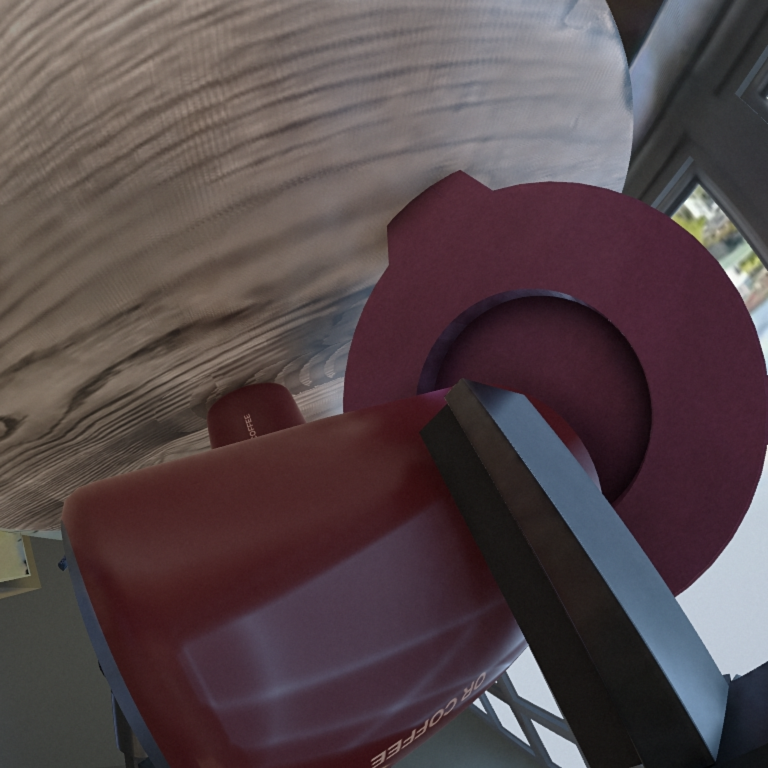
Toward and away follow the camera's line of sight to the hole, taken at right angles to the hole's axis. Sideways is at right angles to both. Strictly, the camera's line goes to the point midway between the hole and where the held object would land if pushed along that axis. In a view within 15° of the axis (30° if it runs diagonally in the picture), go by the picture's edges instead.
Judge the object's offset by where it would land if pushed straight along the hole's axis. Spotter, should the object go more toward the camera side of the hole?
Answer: Yes

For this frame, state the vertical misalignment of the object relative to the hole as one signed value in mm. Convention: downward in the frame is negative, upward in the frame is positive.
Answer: -20.8 mm
